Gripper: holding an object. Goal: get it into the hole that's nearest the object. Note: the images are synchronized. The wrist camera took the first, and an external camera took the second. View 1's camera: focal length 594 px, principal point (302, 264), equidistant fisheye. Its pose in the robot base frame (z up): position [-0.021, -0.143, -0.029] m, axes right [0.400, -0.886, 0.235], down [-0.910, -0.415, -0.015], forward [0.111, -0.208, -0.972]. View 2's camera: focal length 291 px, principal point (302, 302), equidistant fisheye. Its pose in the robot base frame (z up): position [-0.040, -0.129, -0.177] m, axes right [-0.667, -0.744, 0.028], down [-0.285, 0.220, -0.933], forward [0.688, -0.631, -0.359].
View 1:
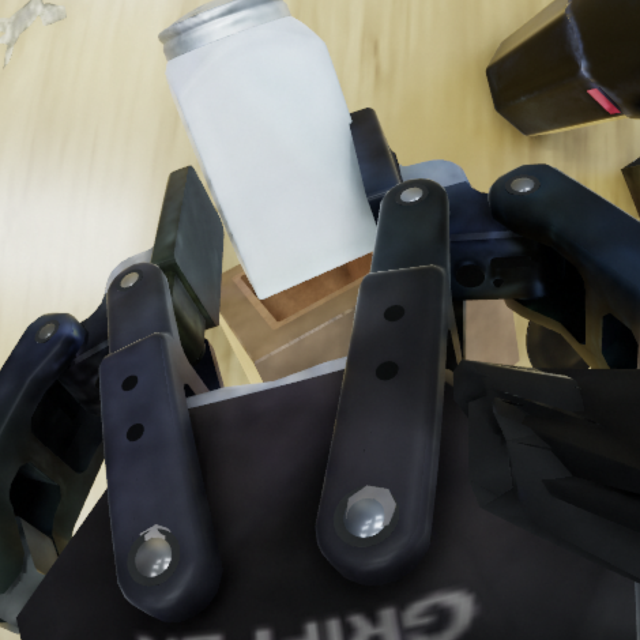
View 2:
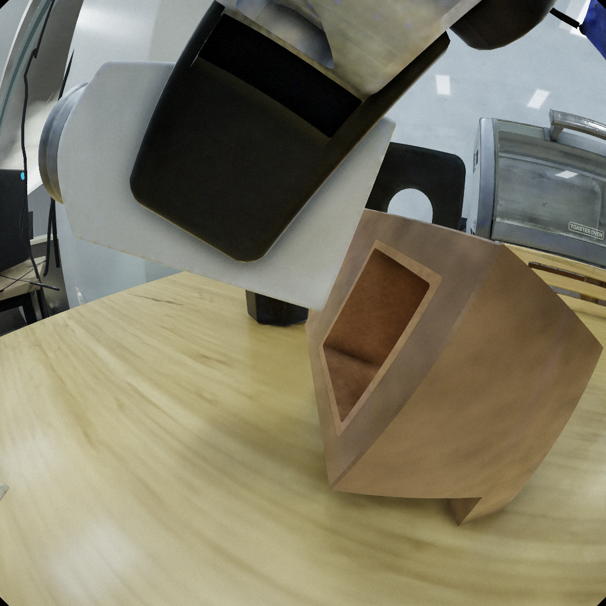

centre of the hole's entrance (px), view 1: (308, 270)
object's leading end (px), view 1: (309, 252)
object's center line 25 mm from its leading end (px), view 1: (276, 164)
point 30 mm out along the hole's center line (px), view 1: (276, 185)
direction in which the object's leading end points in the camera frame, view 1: [0.33, 0.87, 0.36]
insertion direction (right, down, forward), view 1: [0.32, 0.82, 0.47]
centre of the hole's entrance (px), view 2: (362, 323)
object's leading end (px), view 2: (345, 206)
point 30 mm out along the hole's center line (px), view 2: (250, 277)
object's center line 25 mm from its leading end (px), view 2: (230, 170)
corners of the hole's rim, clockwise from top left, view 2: (374, 247), (431, 284), (341, 423), (322, 345)
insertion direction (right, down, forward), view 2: [0.90, 0.37, 0.20]
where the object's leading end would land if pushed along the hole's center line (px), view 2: (414, 243)
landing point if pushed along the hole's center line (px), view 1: (329, 307)
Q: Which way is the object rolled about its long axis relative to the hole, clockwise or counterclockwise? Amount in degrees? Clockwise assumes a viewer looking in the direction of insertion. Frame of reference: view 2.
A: 7° clockwise
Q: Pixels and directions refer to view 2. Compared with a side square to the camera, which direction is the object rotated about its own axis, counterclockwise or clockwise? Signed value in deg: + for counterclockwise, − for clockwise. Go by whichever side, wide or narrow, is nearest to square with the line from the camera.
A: -5
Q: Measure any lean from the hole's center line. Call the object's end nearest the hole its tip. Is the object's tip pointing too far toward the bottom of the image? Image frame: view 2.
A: No
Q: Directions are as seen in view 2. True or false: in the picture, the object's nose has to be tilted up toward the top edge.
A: False
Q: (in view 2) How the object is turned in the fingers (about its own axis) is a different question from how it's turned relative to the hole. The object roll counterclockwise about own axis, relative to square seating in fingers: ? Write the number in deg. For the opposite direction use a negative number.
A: 18
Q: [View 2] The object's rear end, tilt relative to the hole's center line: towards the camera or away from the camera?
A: away
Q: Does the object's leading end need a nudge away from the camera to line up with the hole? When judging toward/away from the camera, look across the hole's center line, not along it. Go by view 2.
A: yes
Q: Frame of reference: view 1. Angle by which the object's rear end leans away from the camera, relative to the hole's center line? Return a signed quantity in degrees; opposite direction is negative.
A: 7
